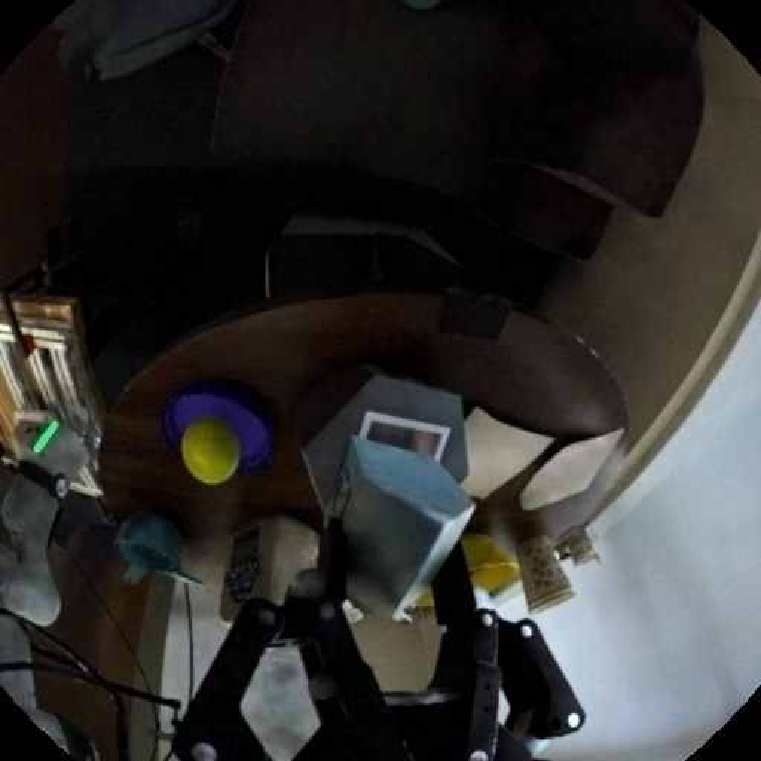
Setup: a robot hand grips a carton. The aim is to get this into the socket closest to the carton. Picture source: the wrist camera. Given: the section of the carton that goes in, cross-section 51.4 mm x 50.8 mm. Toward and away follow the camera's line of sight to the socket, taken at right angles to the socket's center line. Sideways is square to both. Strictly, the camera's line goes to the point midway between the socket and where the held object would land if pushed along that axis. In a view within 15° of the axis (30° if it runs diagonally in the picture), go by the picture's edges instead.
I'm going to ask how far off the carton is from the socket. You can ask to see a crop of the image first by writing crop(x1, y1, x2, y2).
crop(260, 410, 530, 680)
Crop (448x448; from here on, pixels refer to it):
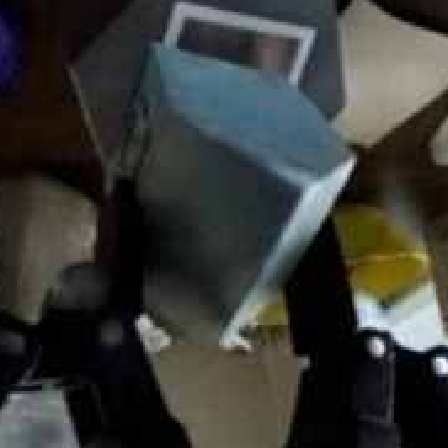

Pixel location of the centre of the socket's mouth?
(226, 92)

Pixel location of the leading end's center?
(197, 127)

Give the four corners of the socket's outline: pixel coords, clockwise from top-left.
(183, 16), (302, 39), (261, 155), (145, 145)

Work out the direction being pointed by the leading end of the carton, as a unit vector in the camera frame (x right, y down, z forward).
[-0.17, -0.16, 0.97]

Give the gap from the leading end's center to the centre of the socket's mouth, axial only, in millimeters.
21.4 mm

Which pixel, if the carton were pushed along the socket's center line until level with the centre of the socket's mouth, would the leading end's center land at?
(177, 100)

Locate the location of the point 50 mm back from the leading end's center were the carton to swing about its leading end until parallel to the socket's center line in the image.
(263, 213)

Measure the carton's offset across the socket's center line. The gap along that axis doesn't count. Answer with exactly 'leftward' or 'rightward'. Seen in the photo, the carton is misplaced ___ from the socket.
leftward

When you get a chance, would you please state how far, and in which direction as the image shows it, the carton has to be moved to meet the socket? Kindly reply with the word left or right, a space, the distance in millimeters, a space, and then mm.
right 16.1 mm

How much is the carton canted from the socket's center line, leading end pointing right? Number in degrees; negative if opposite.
7.5

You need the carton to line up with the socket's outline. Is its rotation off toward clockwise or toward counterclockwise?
It's off toward clockwise.

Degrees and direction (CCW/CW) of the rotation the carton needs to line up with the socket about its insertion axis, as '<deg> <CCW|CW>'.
2.9 CCW

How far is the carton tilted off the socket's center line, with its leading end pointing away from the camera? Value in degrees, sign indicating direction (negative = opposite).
7.8

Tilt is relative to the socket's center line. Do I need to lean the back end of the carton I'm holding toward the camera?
No.
